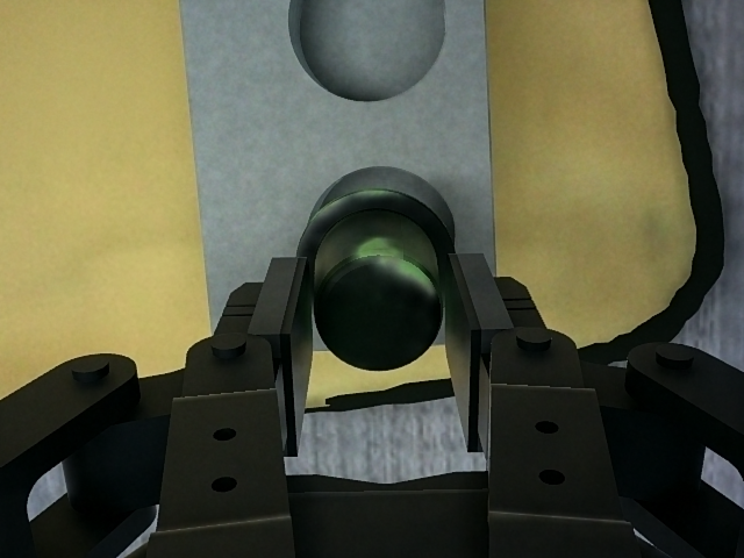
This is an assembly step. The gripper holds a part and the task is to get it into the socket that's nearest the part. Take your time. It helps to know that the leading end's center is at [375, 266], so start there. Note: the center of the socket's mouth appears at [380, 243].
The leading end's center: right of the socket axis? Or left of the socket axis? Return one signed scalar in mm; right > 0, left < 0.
0
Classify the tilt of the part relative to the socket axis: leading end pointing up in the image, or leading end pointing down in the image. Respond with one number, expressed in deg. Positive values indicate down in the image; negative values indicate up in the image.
-10
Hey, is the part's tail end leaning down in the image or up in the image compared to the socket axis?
Down
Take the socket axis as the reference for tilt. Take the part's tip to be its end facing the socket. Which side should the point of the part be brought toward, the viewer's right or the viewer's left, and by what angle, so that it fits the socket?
The viewer's right, 5°
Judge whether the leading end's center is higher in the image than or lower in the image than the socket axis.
Lower
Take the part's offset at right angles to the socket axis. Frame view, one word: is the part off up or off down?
down
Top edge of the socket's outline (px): [381, 166]
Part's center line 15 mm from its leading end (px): [377, 290]
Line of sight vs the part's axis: 18 deg
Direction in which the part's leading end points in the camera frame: [-0.01, -0.32, 0.95]
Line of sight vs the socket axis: 8 deg
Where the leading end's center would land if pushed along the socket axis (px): [381, 252]
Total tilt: 11 deg
